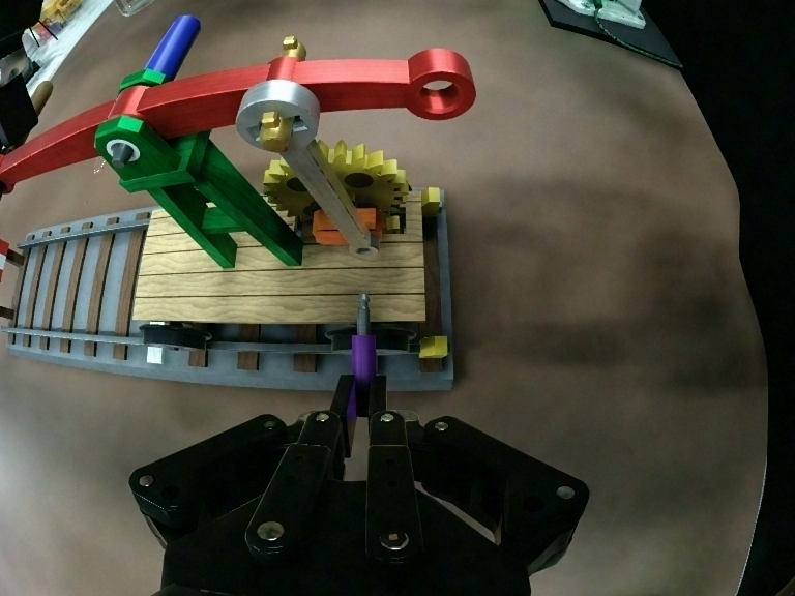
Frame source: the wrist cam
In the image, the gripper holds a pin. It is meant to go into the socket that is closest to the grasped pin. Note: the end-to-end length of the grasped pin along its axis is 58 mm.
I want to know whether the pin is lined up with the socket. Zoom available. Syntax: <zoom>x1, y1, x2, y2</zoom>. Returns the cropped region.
<zoom>270, 230, 440, 400</zoom>
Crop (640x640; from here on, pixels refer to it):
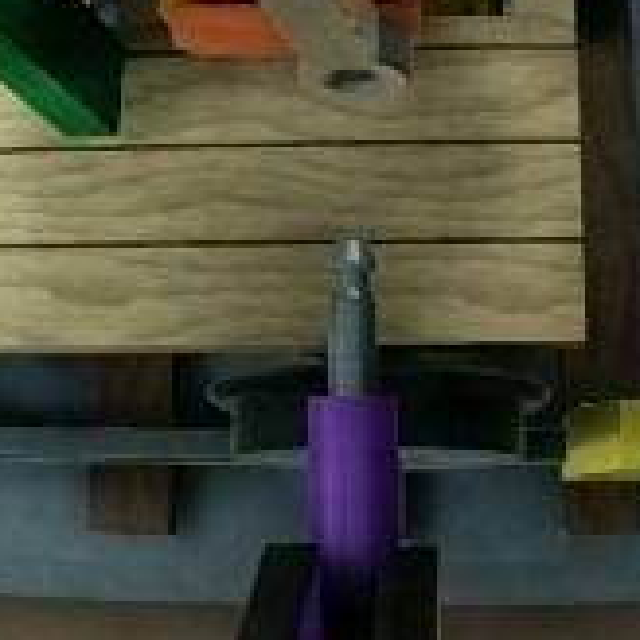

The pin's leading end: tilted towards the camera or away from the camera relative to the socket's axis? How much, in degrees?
towards, 5°

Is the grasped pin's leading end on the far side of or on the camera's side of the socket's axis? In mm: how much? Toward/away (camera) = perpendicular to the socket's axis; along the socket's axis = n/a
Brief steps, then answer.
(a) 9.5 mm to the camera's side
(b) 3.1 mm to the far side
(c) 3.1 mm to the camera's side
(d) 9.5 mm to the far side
Leading end at (352, 242), socket at (353, 80)
Gap along the axis ≈ 20.9 mm
Pushed straight in, it lands at (354, 88)
Its miss has a component of 8.3 px away from the camera
Scale that way ≈ 2.65 px/mm
Offset = 8.3 / 2.65 = 3.1 mm
=> b

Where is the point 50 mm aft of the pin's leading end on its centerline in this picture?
(356, 635)

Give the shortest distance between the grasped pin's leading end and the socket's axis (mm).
3.1 mm
